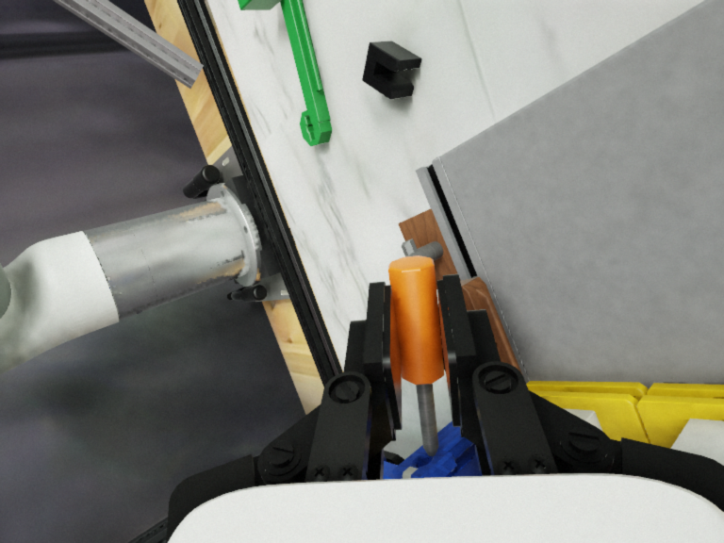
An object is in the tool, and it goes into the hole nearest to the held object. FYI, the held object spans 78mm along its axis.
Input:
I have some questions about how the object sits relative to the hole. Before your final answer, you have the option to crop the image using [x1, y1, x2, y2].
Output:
[370, 400, 470, 500]
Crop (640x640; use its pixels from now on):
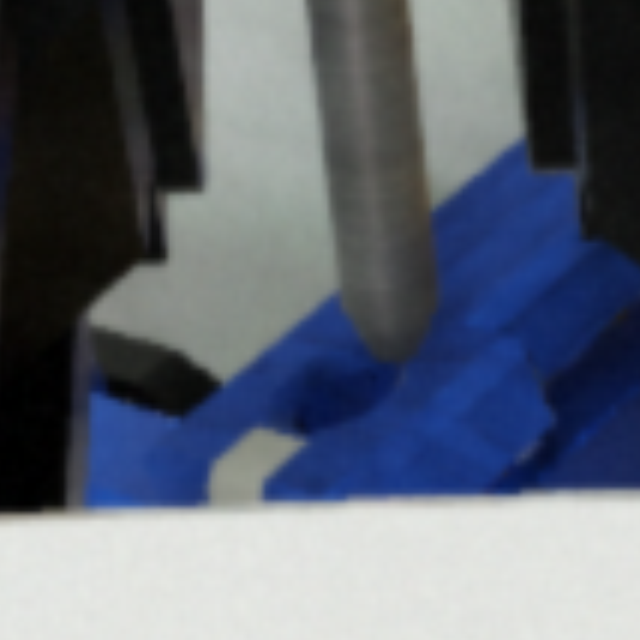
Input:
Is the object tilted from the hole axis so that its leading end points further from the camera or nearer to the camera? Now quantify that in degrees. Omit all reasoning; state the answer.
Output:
further, 16°
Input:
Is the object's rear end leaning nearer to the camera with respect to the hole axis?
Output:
yes
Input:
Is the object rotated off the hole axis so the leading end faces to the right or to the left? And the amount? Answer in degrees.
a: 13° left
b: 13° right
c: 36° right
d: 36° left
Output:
a
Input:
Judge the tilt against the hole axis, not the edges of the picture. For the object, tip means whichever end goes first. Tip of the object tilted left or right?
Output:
Left
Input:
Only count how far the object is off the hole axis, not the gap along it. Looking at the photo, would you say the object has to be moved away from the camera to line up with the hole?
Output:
Yes
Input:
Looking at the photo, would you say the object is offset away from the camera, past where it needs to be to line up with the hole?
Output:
No
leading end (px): (395, 350)
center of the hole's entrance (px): (337, 387)
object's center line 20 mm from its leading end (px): (364, 68)
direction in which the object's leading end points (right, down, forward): [0.14, 0.94, 0.30]
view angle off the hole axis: 64°
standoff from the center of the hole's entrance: 2.9 mm
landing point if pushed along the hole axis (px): (413, 394)
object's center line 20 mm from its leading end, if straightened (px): (272, 47)
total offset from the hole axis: 6.1 mm
